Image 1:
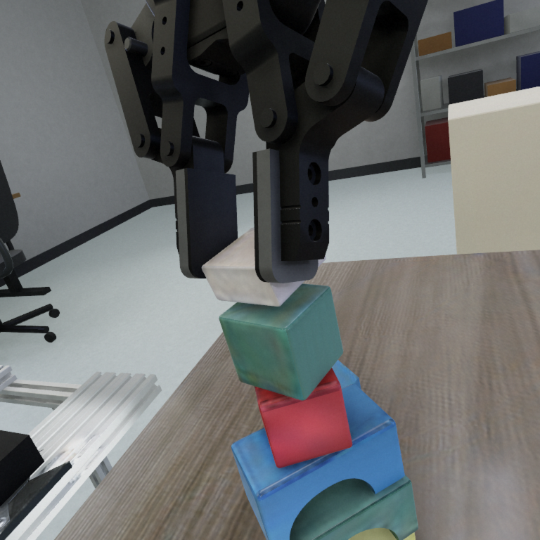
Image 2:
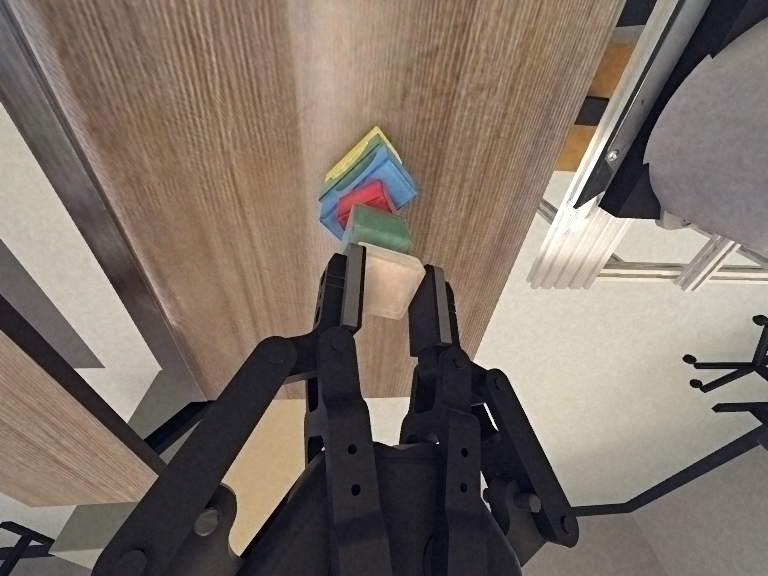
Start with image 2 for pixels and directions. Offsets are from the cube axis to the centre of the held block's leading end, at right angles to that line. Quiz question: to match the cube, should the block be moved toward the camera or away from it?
Toward it
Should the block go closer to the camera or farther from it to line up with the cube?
Closer
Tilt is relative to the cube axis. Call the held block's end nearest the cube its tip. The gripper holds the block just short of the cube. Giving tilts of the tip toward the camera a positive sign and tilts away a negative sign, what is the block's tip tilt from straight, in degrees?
-4.6°
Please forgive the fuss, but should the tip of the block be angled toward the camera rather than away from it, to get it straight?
Yes
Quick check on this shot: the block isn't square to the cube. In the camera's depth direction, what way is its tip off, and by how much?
Away from the camera, 4.6°
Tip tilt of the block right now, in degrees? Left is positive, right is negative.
+6.8°
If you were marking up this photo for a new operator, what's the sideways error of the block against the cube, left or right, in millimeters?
Right, 0.9 mm
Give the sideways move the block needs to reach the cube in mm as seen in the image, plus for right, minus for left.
-0.9 mm
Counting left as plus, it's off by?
-0.9 mm
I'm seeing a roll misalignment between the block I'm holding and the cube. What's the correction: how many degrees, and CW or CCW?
2.8° CCW
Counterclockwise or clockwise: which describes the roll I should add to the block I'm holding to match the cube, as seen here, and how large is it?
Counterclockwise, 2.8°.
